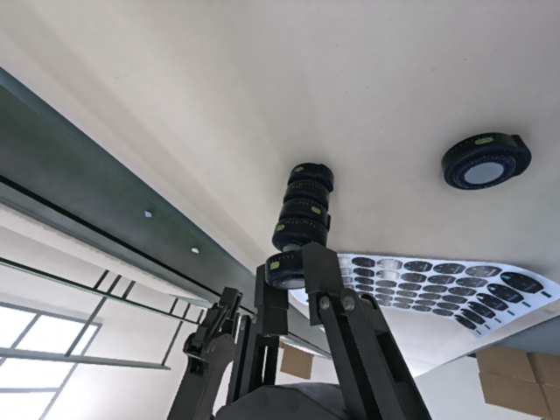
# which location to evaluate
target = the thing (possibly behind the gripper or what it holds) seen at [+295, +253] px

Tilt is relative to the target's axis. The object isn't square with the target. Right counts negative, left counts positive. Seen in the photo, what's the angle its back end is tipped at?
-16°
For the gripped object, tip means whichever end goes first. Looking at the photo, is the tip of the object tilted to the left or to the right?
To the left.
